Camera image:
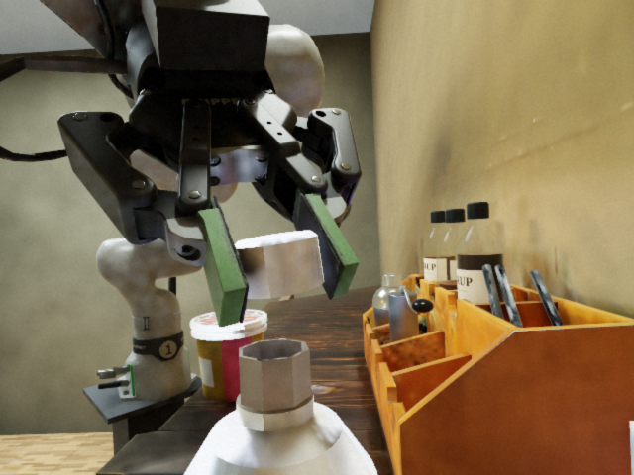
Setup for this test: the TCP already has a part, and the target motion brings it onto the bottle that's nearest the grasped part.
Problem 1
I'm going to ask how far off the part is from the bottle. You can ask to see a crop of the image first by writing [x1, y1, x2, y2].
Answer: [180, 180, 400, 400]
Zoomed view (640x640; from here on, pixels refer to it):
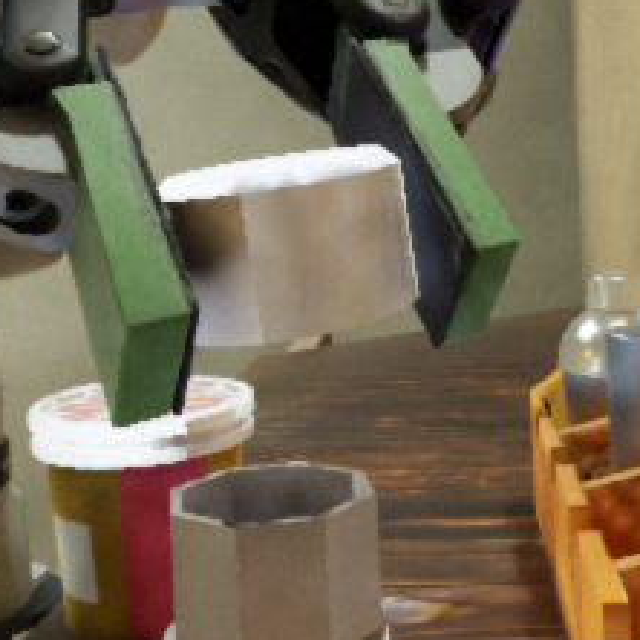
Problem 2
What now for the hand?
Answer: Tilt the part's rear end 6° to the right and 3° away from the viewer, pivoting on its bottom. Shift the part 4.4 mm to the left and 5.3 mm toward the viewer. Then push it straight on.
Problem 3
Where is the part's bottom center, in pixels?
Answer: [297, 312]
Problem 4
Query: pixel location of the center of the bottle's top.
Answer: [272, 490]
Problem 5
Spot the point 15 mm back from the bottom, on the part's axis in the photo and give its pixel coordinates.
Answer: [280, 203]
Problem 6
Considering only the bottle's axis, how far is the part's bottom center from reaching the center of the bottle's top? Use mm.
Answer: 22.1 mm
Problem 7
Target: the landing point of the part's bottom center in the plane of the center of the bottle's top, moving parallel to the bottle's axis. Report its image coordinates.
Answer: [305, 476]
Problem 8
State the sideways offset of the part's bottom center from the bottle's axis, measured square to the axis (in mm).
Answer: 6.9
